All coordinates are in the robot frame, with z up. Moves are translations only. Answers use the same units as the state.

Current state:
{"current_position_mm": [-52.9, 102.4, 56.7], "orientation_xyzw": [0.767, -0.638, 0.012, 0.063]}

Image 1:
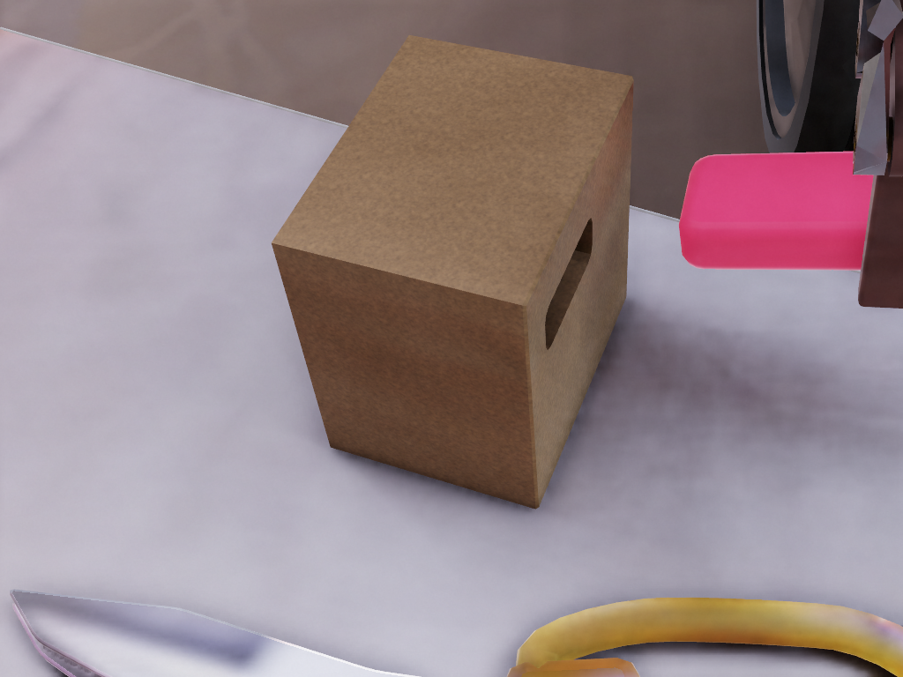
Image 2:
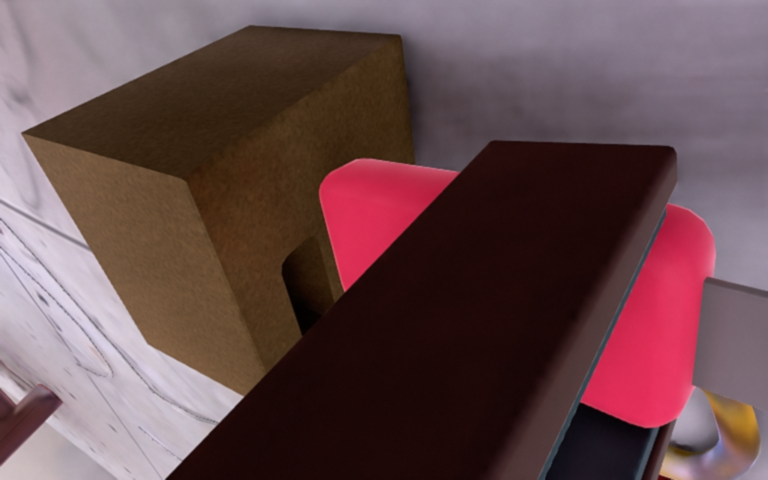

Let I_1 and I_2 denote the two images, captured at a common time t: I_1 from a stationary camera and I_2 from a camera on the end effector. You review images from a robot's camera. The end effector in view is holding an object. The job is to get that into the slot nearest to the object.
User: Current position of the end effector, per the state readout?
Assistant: [-52.9, 102.4, 56.7]
